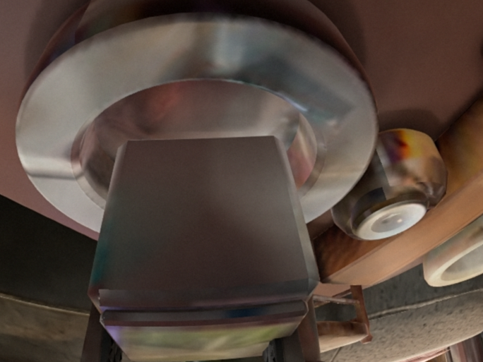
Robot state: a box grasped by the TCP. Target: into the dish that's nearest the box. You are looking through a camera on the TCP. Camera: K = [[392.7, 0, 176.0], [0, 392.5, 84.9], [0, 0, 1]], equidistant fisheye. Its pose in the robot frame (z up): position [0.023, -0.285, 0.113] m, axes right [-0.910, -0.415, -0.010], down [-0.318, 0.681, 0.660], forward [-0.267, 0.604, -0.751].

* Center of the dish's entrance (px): [198, 176]
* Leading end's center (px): [198, 188]
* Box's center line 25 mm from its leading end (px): [202, 244]
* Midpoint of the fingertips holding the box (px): [191, 288]
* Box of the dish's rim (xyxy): [72, 79, 323, 233]
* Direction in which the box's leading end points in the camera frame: [-0.01, -0.64, 0.77]
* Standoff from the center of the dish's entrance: 12 mm
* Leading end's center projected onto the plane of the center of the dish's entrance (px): [198, 164]
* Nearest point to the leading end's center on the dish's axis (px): [199, 199]

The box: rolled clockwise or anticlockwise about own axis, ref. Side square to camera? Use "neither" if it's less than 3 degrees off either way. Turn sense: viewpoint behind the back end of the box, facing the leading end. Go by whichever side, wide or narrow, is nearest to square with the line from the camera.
neither

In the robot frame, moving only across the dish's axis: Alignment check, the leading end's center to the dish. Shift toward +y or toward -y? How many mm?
7 mm +y

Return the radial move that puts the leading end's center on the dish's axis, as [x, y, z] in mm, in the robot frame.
[-3.9, 7.0, 0.0]

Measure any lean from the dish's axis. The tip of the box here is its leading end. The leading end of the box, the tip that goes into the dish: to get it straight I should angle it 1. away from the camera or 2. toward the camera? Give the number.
2

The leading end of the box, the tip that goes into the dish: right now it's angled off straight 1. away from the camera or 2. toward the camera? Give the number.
1

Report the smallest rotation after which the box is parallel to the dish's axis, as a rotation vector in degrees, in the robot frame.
[-2, 0, 0]

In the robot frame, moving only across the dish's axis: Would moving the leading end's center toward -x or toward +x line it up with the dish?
-x

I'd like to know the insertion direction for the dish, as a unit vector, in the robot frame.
[0.00, 0.00, -1.00]

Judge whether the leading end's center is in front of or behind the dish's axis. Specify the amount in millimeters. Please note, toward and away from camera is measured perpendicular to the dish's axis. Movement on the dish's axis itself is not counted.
8 mm in front

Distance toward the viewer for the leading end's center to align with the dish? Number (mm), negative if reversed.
-8
